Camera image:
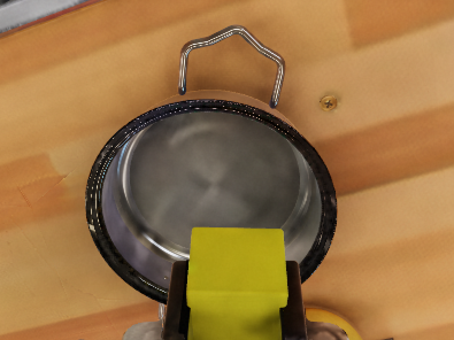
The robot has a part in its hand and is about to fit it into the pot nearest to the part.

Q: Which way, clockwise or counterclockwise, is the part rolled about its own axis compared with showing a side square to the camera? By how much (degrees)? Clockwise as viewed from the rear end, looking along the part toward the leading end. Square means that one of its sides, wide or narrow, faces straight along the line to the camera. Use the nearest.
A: clockwise, 1 degree

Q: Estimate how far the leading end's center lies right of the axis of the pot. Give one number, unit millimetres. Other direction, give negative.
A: 10.6

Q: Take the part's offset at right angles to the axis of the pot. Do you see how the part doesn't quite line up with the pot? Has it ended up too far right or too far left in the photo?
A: It's ended up too far right.

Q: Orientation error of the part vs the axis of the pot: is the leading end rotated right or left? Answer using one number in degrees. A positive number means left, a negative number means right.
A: 2

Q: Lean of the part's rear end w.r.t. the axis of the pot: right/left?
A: right

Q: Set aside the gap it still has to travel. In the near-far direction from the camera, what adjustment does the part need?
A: Move it farther from the camera.

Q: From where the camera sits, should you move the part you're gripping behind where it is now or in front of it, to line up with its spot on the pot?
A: Behind

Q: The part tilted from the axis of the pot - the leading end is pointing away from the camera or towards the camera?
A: towards

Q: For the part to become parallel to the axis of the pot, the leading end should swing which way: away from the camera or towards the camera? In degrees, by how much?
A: away, 7 degrees

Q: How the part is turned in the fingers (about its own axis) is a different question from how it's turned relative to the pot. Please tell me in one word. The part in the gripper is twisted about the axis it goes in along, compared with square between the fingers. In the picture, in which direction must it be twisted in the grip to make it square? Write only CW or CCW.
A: CCW
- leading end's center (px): (236, 259)
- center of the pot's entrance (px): (210, 220)
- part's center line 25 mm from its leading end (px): (236, 315)
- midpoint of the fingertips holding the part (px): (236, 278)
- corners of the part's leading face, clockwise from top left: (191, 225), (283, 227), (276, 289), (194, 287)
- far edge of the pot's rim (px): (205, 310)
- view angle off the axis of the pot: 33 degrees
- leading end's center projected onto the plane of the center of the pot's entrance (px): (239, 198)
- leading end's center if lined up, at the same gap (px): (203, 282)
